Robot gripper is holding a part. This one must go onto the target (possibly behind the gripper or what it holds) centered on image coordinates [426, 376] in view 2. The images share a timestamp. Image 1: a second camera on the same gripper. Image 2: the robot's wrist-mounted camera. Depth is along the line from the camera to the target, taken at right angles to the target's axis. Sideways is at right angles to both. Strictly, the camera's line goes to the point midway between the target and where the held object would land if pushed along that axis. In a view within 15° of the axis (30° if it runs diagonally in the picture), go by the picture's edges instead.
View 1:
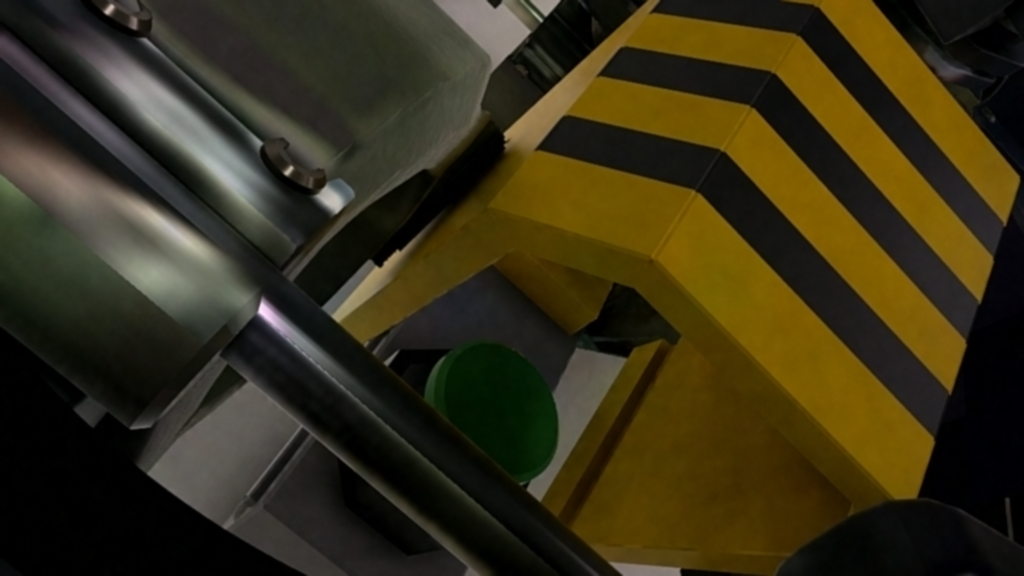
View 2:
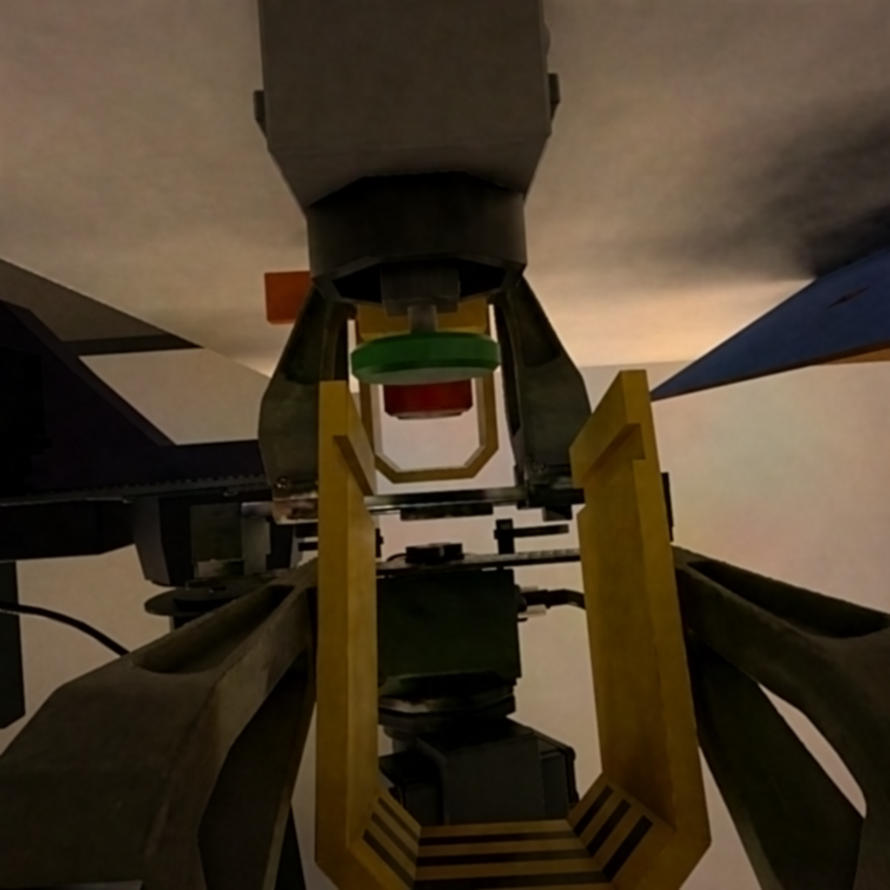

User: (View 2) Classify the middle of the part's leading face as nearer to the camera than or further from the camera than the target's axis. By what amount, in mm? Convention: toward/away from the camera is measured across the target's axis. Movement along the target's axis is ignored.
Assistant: 0 mm
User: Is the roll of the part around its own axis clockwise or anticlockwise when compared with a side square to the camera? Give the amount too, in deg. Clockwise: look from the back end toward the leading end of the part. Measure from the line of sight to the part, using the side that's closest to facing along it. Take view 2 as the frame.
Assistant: Clockwise, 4°
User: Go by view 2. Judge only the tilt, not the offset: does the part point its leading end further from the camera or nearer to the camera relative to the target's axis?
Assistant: Further
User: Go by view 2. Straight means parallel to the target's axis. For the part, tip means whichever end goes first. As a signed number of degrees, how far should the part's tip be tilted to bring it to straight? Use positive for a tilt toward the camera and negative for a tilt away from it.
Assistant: +16°
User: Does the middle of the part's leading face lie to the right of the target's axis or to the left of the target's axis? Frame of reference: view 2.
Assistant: Right
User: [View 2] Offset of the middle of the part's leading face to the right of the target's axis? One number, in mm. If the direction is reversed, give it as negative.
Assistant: 10
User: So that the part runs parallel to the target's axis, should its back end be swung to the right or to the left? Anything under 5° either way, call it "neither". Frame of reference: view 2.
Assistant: neither
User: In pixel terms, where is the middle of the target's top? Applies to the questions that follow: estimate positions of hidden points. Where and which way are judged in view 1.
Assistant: [504, 406]
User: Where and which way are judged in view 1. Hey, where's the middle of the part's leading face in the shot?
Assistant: [494, 358]
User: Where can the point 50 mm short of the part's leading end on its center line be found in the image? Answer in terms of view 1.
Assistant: [647, 298]
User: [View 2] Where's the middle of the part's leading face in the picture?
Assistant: [476, 419]
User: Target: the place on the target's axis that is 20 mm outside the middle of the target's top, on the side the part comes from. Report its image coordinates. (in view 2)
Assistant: [432, 469]
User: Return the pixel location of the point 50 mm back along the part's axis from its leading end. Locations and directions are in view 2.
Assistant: [491, 664]
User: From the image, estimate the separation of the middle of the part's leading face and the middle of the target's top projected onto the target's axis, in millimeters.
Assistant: 10 mm
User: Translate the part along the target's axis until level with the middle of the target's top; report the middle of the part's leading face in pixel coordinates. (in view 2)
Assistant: [473, 373]
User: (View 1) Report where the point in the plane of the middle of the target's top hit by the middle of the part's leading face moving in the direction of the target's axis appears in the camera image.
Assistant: [467, 376]
